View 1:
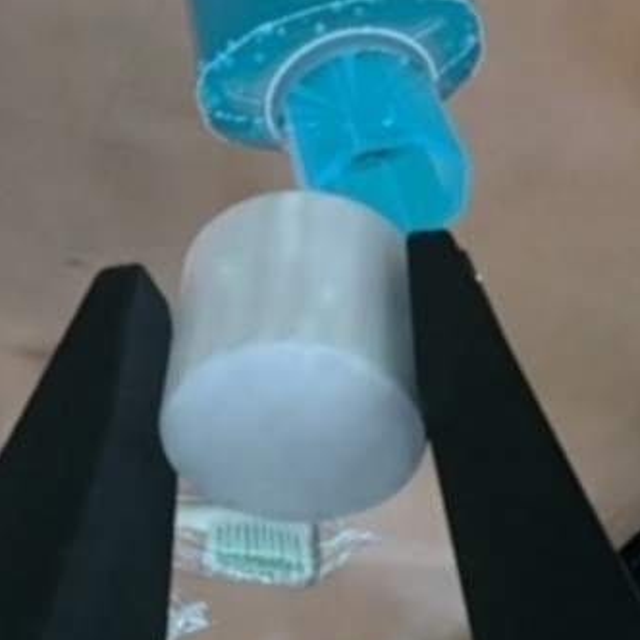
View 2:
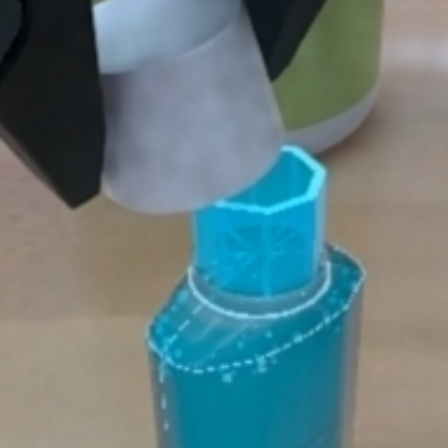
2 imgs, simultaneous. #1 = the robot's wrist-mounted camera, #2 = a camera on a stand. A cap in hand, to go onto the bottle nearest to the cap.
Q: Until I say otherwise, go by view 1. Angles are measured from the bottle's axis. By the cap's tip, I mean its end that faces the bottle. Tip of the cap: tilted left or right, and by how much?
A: Right by 11.3°
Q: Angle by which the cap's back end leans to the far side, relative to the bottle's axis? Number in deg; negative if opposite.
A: -8.2
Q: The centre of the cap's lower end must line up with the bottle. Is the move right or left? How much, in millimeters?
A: 10.6 mm right
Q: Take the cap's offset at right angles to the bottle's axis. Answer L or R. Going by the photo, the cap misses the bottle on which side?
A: L
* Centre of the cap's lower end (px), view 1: (302, 282)
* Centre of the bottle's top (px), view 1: (387, 197)
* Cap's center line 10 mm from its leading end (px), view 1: (297, 363)
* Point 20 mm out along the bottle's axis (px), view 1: (444, 360)
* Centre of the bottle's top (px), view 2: (259, 175)
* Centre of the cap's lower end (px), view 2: (194, 156)
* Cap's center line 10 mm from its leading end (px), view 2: (169, 85)
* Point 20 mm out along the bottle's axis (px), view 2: (257, 36)
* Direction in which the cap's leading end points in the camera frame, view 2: [0.19, 0.77, 0.62]
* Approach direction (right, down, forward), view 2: [-0.05, 0.81, 0.59]
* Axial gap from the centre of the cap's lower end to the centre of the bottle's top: 7.3 mm
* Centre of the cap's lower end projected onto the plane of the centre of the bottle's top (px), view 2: (196, 205)
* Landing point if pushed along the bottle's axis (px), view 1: (289, 227)
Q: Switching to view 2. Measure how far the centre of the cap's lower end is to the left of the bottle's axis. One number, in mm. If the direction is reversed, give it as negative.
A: 8.2
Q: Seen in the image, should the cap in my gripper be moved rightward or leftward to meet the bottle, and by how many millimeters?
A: Rightward, 8.2 mm
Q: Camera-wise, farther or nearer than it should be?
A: Nearer
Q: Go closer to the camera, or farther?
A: Farther.
